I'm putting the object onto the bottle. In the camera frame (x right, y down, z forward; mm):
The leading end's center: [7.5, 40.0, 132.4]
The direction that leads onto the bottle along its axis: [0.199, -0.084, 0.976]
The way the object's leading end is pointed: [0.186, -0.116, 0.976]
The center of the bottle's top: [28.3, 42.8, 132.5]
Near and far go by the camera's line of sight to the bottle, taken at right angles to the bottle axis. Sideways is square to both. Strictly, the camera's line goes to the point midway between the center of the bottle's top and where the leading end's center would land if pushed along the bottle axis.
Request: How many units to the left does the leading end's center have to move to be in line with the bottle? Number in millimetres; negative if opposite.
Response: -21

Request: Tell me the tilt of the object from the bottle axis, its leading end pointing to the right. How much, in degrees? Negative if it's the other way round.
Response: -1

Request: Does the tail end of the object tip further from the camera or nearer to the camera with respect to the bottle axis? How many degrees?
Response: 2° further
